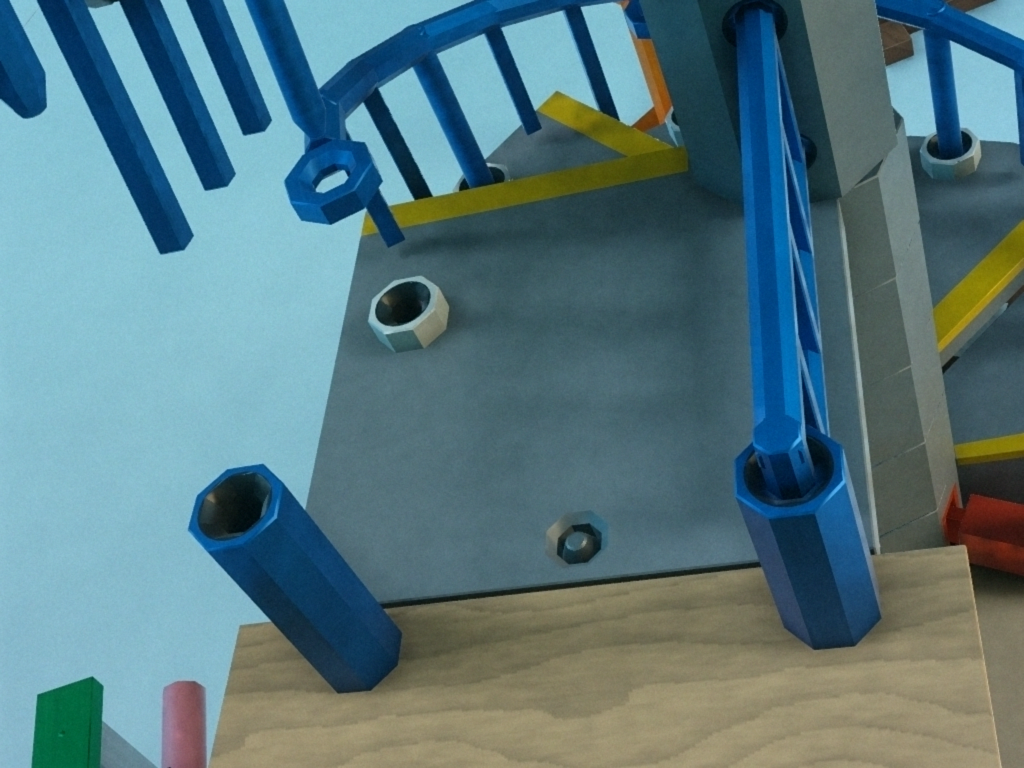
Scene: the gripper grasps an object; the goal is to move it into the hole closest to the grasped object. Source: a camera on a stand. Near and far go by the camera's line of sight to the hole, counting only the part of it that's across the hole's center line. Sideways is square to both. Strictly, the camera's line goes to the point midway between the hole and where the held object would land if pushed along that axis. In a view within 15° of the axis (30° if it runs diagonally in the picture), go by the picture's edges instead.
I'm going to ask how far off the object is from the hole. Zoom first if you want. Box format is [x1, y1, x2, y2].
[100, 0, 420, 320]
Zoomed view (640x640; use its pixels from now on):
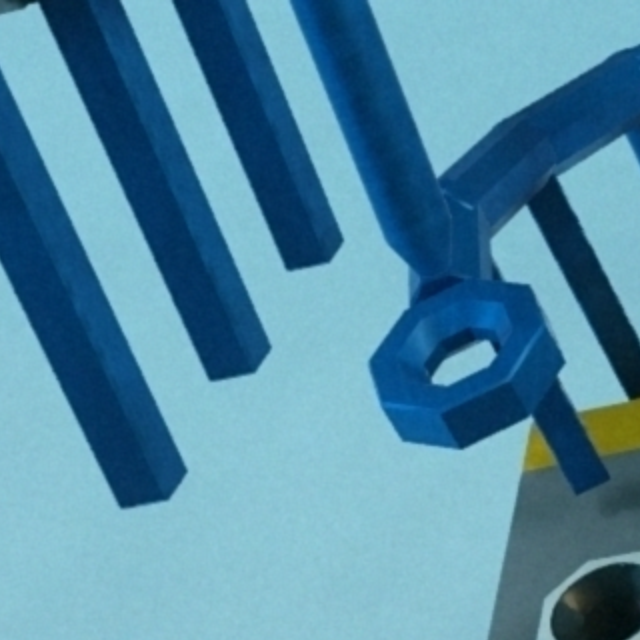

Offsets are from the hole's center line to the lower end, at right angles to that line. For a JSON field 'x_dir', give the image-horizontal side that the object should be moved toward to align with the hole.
left

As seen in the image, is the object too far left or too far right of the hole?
Too far right

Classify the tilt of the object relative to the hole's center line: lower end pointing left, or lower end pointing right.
Left

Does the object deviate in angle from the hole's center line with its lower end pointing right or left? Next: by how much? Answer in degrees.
Left, 8.1°

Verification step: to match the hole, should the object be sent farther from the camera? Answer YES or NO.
NO

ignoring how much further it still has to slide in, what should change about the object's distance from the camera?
make it closer

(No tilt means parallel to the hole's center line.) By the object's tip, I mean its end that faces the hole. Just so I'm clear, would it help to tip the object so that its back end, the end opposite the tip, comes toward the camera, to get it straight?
Yes

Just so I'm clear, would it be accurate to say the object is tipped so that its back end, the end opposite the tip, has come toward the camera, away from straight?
No

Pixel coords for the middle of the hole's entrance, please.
(455, 343)

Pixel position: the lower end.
(435, 271)

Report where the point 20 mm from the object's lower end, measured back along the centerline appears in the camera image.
(348, 51)

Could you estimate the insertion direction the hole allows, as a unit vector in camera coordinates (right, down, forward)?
[0.32, 0.61, 0.72]

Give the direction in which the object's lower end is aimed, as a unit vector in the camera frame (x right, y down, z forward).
[0.28, 0.80, 0.53]

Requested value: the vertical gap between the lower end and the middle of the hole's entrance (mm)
6.9 mm

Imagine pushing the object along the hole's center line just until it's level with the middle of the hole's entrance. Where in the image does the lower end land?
(469, 330)

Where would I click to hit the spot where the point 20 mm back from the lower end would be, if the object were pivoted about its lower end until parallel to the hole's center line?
(329, 86)

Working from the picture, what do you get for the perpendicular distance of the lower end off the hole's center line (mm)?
1.7 mm
